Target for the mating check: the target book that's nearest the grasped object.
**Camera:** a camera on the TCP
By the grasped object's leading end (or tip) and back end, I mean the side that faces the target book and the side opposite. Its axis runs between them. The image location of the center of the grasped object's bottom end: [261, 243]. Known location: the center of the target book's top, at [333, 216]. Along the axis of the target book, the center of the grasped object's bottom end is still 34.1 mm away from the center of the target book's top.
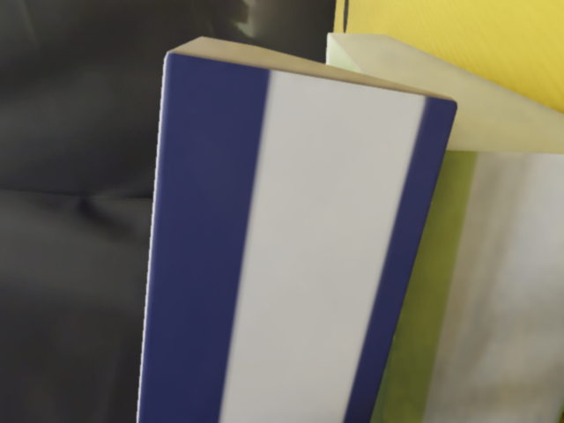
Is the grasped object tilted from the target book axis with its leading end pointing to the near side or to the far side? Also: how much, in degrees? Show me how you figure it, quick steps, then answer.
If it were straight, the grasped object would be seen about 93° from end-on
It's seen about 81° from end-on
Its back end leans 93 - 81 = 12° to the near side, so its leading end points to the far side
=> Far side, 12 degrees
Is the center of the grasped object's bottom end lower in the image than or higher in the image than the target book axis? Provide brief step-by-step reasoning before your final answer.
Leading end at [261, 243], target book at [333, 216]
Gap along the axis ≈ 34.1 mm
Pushed straight on, it lands at [340, 246]
Its miss has a component of 28.8 px toward the bottom of the picture
Scale that way ≈ 2.15 px/mm
Offset = 28.8 / 2.15 = 13.4 mm
=> Lower
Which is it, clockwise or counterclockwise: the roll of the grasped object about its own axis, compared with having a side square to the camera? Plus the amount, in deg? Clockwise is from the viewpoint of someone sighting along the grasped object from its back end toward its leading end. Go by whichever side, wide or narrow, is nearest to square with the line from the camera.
Clockwise, 24 degrees
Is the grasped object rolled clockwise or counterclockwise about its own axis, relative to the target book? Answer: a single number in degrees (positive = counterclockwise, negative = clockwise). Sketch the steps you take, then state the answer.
Across its leading end, its midline runs from [237, 388] to [292, 55]
Matched to the target book, that would run from [236, 378] to [295, 56]
So it's rolled about 5° counterclockwise
=> 5
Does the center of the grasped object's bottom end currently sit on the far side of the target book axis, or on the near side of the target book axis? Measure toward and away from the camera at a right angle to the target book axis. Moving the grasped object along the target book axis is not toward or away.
Near side
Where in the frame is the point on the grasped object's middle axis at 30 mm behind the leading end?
[190, 237]
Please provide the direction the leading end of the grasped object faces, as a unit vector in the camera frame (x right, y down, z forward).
[0.98, 0.10, 0.20]
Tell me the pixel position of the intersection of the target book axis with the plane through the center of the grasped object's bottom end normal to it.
[265, 214]
